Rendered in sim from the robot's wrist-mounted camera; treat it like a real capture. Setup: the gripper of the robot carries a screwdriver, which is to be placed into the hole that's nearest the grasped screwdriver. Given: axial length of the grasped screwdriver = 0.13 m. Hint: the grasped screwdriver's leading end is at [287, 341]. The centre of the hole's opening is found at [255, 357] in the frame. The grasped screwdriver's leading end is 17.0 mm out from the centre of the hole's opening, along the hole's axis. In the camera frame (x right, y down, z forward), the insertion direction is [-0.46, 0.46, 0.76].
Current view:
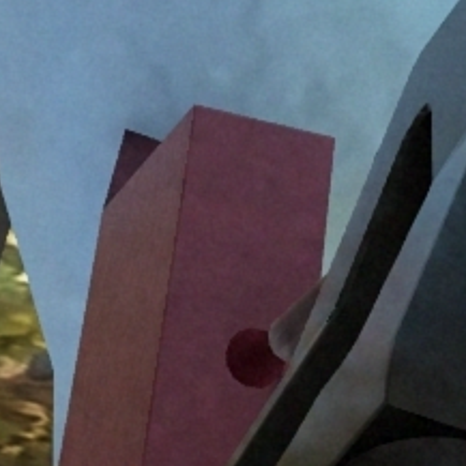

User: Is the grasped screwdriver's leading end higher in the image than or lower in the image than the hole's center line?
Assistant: Lower

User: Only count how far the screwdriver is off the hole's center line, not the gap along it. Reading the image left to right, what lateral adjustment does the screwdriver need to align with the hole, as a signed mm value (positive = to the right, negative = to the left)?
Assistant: +1.5 mm

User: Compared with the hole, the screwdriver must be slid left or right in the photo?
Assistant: Right

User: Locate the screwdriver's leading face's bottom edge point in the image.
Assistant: [285, 365]

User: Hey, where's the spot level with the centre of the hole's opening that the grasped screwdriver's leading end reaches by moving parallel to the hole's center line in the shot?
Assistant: [243, 373]

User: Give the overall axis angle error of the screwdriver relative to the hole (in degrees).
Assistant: 1°

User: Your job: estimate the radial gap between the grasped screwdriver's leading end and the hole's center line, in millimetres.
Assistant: 2.9 mm
